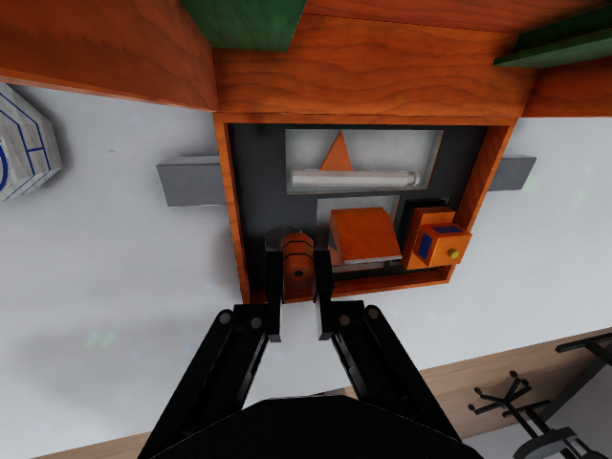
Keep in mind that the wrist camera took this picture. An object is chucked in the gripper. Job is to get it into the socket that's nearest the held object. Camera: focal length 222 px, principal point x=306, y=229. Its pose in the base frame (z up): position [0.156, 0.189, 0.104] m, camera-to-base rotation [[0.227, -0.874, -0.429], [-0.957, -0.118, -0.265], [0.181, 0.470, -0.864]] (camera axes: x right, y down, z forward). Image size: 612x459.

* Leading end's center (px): x=297, y=244
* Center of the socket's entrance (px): x=283, y=241
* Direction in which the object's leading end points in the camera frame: [-0.06, -0.59, 0.80]
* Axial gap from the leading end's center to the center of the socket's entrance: 4.1 mm
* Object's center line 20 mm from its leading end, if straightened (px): x=304, y=271
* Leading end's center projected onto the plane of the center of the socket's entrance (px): x=295, y=240

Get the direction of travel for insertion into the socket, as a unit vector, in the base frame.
[0.00, 0.00, -1.00]

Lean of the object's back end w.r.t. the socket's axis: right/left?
Left

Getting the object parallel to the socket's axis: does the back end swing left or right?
Right

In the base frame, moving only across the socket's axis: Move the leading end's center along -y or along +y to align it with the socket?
+y

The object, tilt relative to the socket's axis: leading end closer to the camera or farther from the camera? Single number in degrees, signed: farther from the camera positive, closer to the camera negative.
-7

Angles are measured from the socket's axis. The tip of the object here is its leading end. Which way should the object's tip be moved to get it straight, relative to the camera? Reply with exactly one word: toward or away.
away

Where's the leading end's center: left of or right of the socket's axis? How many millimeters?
Right, 5.9 mm
